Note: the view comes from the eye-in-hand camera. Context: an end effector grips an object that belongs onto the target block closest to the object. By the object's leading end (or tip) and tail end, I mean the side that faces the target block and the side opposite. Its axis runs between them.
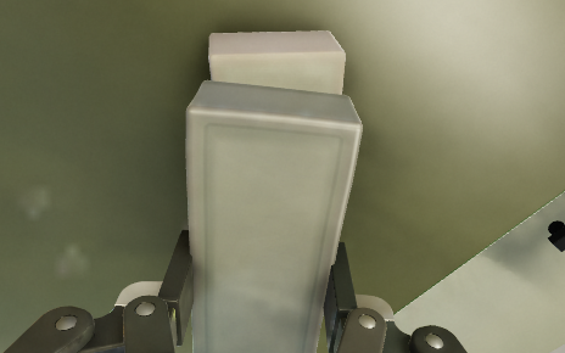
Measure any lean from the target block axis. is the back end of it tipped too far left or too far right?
left

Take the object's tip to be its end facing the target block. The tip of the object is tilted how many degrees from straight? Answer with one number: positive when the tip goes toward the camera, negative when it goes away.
-7°

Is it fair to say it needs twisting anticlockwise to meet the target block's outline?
Yes

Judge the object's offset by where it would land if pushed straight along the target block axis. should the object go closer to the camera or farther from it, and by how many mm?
closer to the camera, 5.3 mm

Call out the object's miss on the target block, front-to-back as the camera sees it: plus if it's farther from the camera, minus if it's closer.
+5.3 mm

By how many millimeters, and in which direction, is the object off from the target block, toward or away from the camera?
5.3 mm away from the camera

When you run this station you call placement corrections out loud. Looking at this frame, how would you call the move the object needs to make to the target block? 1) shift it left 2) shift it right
2

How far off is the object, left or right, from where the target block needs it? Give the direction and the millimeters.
10.1 mm left

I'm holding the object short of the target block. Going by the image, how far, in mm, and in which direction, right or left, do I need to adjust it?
10.1 mm, right
